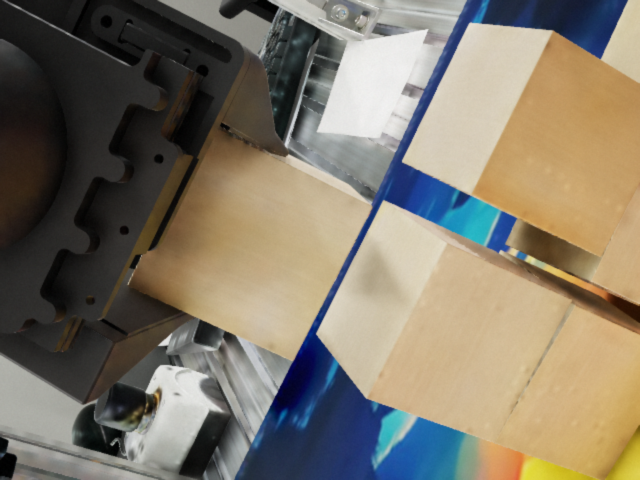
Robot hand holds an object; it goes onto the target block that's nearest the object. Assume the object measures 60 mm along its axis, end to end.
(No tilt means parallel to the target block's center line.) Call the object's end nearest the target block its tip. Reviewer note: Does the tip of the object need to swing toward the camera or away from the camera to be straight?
The tip needs to swing 14° away from the camera.
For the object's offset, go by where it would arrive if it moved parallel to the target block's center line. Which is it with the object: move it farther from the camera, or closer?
Move it closer to the camera, 1.7 mm.
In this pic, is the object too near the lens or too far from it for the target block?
Too far
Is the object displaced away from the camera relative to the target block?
Yes
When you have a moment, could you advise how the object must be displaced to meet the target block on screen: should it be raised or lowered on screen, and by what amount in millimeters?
Lowered, 1.7 mm
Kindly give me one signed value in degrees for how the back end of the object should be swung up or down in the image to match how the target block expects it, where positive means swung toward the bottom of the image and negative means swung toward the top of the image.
+3°
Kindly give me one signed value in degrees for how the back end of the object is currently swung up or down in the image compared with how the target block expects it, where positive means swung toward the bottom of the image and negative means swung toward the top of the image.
-3°
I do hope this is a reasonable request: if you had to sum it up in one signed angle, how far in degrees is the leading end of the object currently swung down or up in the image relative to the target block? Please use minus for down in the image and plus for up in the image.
-3°
